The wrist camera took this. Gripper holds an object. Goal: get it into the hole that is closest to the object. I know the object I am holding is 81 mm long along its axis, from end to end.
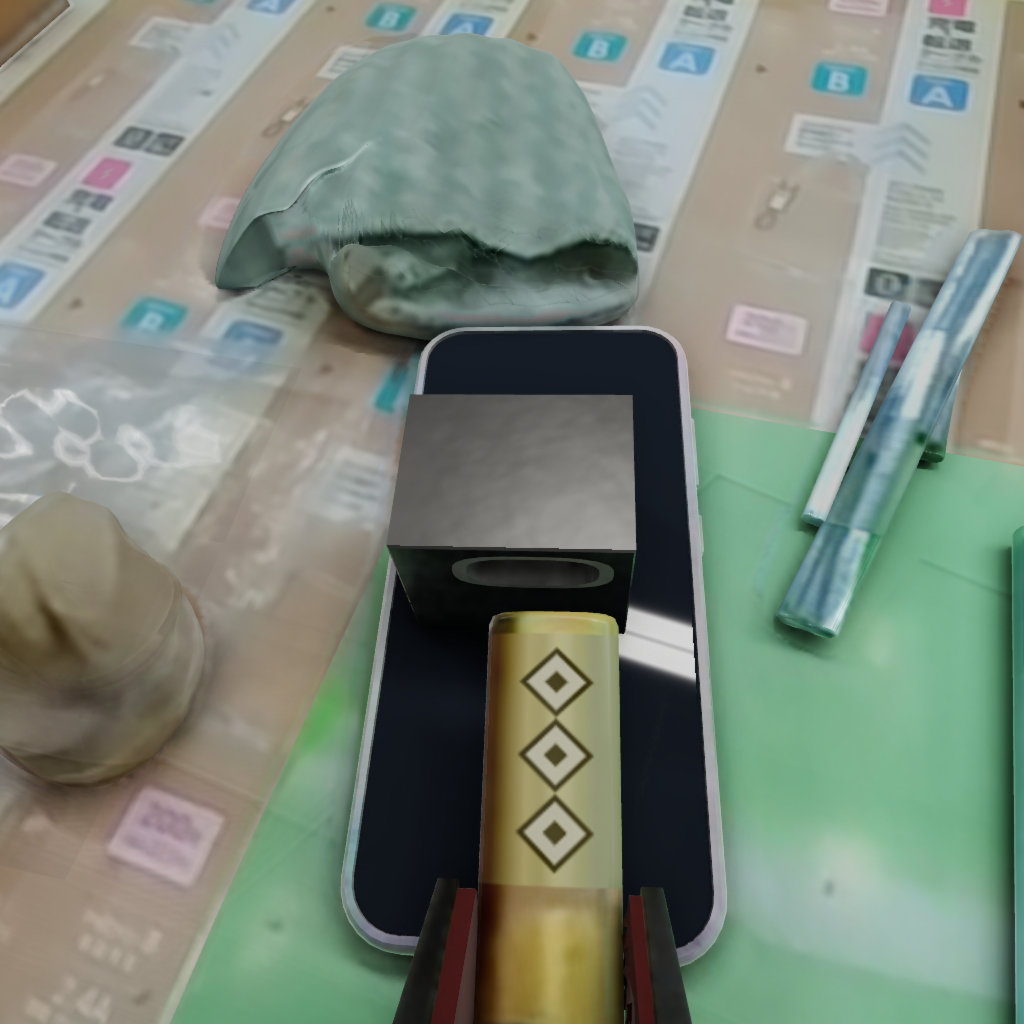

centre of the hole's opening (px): (532, 572)
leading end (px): (553, 616)
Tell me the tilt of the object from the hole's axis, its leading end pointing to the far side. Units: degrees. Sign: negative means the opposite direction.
-10
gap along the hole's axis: 12 mm
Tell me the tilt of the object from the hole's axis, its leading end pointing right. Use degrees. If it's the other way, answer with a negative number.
-1
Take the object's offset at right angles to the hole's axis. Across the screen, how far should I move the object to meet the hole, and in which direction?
4 mm to the left
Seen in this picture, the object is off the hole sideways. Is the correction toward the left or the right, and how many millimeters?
Toward the left, 4 mm
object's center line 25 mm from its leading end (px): (551, 754)
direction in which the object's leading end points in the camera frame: [0.03, -0.93, 0.36]
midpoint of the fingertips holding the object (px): (549, 942)
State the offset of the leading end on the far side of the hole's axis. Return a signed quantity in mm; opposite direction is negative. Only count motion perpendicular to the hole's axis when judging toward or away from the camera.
-6
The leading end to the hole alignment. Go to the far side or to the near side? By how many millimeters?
far side, 6 mm
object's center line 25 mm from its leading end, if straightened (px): (549, 749)
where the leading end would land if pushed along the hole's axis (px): (555, 559)
